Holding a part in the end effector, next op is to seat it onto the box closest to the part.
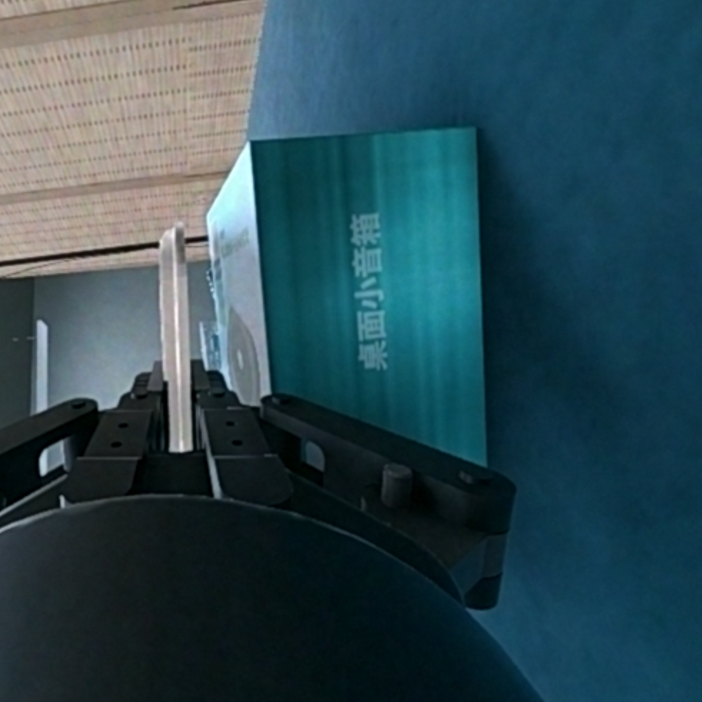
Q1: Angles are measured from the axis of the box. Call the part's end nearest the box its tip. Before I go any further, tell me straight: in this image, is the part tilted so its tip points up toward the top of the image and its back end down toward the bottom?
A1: No
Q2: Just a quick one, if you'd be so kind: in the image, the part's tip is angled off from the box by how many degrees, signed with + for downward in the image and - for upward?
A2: +4°
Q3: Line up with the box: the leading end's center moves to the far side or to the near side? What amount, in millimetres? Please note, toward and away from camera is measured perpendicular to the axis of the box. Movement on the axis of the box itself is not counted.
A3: Hard to tell from this view: somewhere between 5.0 mm to the near side and 19.0 mm to the far side. A closer look or another angle would help.
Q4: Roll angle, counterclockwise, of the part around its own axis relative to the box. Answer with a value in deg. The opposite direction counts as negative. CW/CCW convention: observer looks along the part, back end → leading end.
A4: -9
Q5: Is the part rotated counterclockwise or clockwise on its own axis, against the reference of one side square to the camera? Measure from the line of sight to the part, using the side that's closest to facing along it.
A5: Clockwise
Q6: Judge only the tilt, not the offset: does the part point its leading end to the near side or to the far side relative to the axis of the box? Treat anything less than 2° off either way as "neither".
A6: neither
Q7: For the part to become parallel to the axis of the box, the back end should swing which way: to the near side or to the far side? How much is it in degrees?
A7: Near side, 1°
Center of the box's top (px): [233, 335]
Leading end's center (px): [185, 341]
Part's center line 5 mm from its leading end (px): [176, 341]
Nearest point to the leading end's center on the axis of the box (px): [184, 340]
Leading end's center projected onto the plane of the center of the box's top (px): [237, 335]
